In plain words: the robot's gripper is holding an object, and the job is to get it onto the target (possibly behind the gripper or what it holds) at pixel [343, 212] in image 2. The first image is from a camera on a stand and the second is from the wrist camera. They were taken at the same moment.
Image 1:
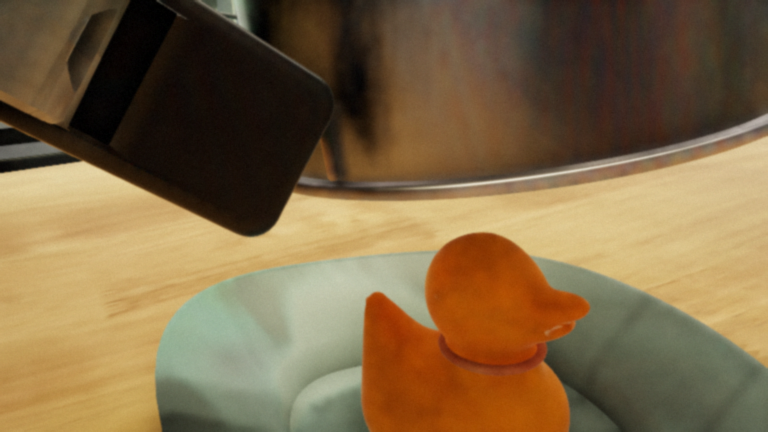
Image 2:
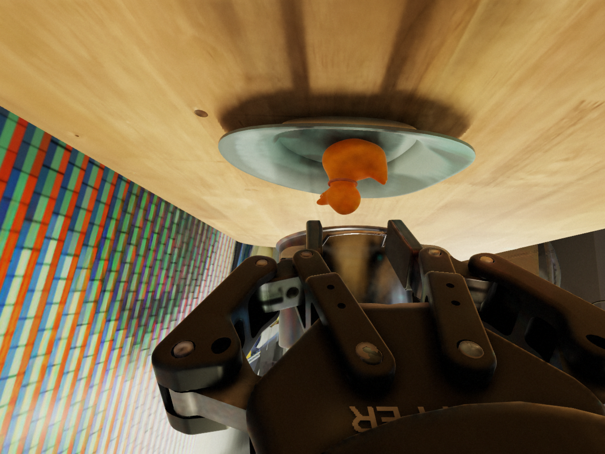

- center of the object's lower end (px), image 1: (511, 121)
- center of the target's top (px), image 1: (482, 241)
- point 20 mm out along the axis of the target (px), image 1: (485, 142)
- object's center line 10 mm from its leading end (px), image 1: (505, 68)
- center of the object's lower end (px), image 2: (341, 245)
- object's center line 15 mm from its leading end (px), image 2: (342, 265)
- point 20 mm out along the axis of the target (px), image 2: (341, 239)
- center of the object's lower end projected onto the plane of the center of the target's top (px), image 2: (343, 214)
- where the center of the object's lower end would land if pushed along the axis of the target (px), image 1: (506, 234)
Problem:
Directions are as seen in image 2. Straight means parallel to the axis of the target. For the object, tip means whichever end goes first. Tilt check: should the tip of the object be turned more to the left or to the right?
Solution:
right
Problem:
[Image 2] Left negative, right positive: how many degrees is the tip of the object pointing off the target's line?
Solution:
-7°
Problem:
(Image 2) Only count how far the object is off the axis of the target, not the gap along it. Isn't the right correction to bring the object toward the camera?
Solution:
Yes
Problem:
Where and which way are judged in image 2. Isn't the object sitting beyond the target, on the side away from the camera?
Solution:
Yes
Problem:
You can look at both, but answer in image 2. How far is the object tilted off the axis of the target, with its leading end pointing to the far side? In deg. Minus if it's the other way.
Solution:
+6
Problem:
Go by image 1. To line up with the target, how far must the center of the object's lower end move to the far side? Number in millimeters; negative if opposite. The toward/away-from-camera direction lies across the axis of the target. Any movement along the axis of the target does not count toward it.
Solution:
-4.1
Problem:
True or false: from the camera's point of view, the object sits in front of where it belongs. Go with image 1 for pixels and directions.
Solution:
False
